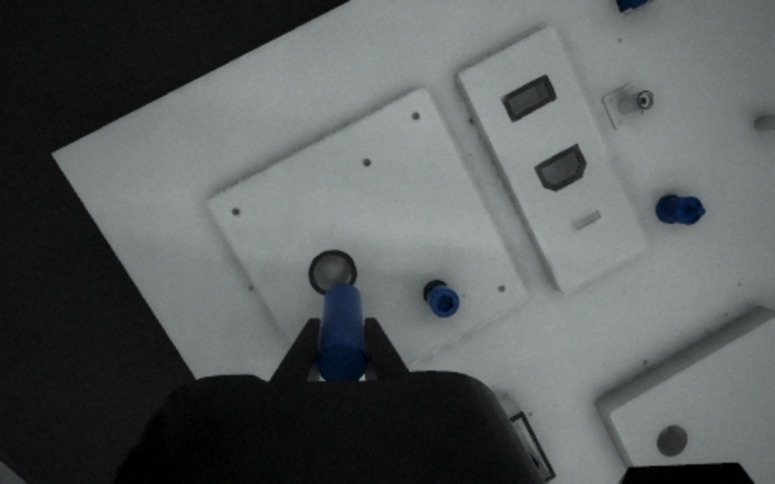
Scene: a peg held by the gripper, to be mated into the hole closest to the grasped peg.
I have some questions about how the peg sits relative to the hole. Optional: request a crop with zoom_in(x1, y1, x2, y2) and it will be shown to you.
zoom_in(240, 230, 430, 420)
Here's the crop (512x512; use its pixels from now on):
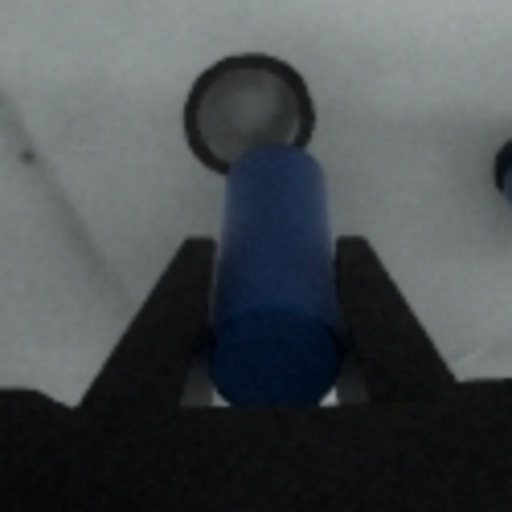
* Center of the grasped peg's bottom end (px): (276, 188)
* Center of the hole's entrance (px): (249, 118)
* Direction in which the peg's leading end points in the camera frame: [-0.09, -0.30, 0.95]
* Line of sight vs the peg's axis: 25°
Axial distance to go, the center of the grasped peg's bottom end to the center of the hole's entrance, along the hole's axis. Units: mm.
Unclear from nearly end-on: roughly 6 to 29 mm. A look from the side would settle it.
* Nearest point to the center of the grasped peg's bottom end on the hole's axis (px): (249, 135)
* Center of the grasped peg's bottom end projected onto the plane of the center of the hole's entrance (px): (274, 167)
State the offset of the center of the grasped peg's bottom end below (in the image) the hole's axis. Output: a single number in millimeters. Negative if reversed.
8.7
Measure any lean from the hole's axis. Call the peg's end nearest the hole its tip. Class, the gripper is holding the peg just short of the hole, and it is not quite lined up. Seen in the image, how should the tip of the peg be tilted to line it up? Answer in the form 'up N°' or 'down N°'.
down 11°
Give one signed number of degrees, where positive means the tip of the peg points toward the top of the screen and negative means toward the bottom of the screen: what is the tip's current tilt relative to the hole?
11
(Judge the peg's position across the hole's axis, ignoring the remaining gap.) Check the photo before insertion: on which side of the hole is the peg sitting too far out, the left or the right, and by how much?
The right, 4.1 mm
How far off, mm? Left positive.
-4.1 mm
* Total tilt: 11°
